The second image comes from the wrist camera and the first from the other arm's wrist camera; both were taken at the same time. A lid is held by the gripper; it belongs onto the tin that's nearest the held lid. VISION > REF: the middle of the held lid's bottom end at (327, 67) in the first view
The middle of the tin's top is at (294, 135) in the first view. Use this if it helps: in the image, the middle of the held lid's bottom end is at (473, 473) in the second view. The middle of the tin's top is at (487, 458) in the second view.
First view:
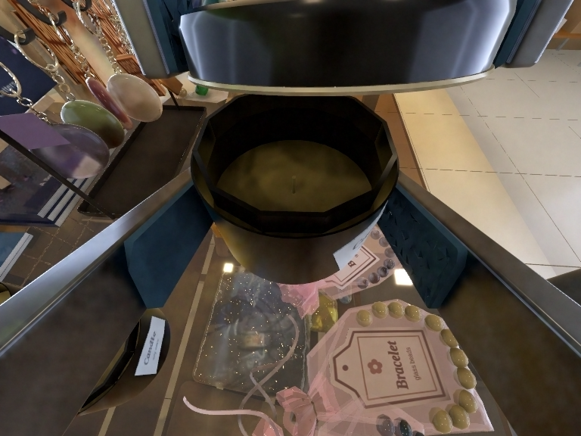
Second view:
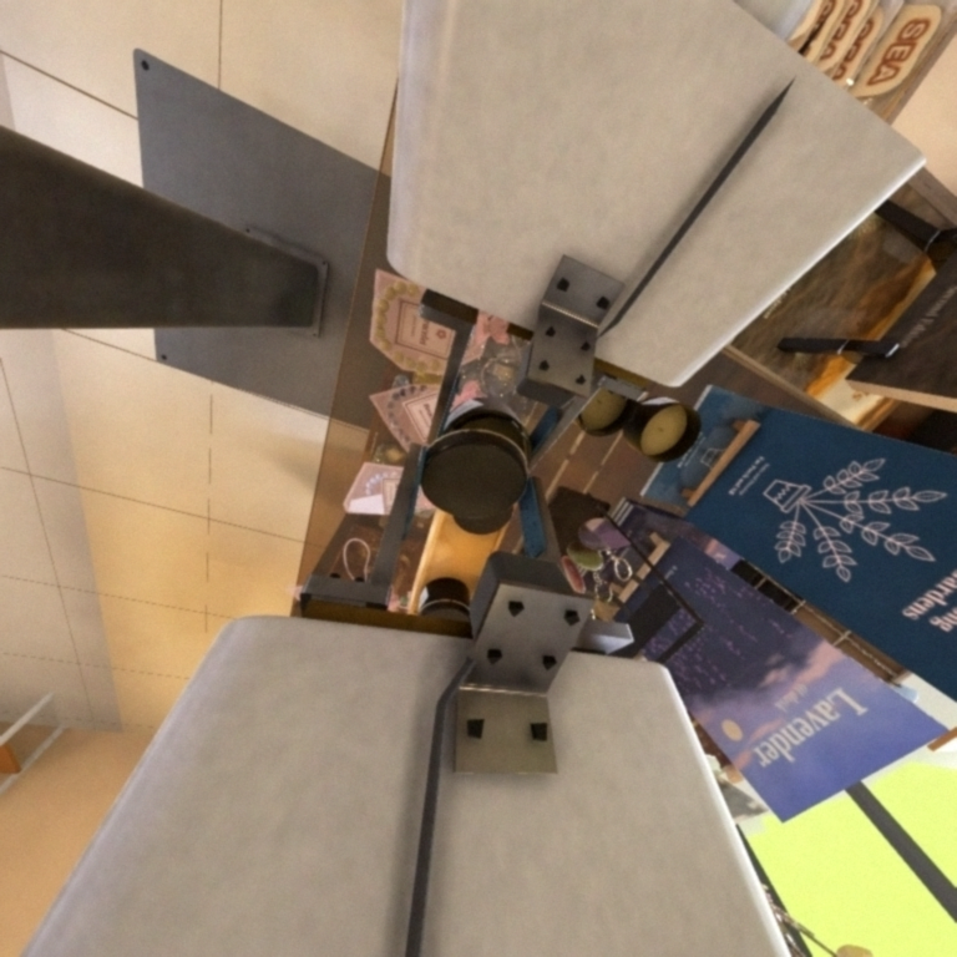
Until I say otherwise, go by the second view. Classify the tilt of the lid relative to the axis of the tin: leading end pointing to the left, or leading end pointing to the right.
Right

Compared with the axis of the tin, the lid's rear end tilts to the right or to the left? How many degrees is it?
Left, 6 degrees

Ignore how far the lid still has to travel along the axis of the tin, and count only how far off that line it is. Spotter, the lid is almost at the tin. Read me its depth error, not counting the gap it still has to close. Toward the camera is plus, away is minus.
-2 mm

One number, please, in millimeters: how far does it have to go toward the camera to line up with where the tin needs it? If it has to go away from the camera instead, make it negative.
+2 mm

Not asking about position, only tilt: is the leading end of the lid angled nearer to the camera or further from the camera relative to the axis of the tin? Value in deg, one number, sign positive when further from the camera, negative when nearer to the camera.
-16

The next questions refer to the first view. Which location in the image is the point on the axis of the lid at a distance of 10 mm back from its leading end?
(331, 13)

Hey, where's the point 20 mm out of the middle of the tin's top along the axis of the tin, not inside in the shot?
(295, 57)

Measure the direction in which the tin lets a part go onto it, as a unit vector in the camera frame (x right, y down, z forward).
[0.00, 0.54, 0.84]

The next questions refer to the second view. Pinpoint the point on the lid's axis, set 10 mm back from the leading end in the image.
(473, 484)

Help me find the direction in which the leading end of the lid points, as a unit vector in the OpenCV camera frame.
[-0.01, -0.69, 0.72]

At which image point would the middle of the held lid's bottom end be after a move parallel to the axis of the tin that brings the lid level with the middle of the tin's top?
(472, 463)

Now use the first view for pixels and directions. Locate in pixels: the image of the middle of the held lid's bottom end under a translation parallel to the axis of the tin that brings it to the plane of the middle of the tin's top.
(320, 123)
